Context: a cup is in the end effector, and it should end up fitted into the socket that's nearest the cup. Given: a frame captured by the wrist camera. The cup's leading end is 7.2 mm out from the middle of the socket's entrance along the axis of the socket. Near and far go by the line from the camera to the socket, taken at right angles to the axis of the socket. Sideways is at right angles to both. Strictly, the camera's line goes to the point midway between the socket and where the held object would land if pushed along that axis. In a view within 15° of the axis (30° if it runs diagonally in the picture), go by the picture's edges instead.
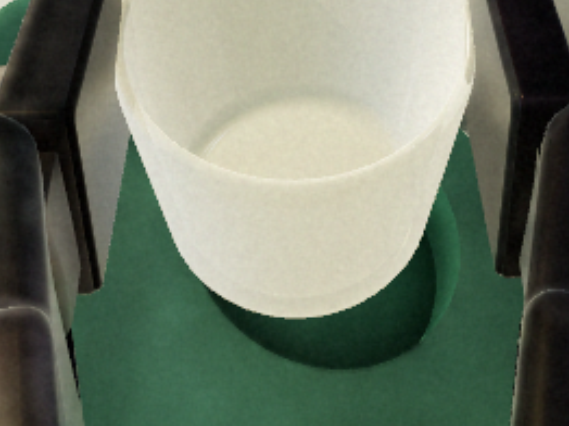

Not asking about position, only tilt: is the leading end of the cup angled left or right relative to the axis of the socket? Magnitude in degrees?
Right, 14°
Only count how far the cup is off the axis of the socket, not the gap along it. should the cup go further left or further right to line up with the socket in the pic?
further right
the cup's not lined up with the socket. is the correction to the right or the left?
to the right
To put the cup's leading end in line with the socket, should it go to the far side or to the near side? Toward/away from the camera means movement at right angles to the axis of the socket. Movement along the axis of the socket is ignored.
Far side
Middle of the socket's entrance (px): (327, 229)
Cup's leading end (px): (298, 202)
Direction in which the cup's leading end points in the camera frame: [-0.03, 0.64, 0.77]
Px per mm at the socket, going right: 7.3
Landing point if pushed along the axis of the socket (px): (285, 226)
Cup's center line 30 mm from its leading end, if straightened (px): (363, 80)
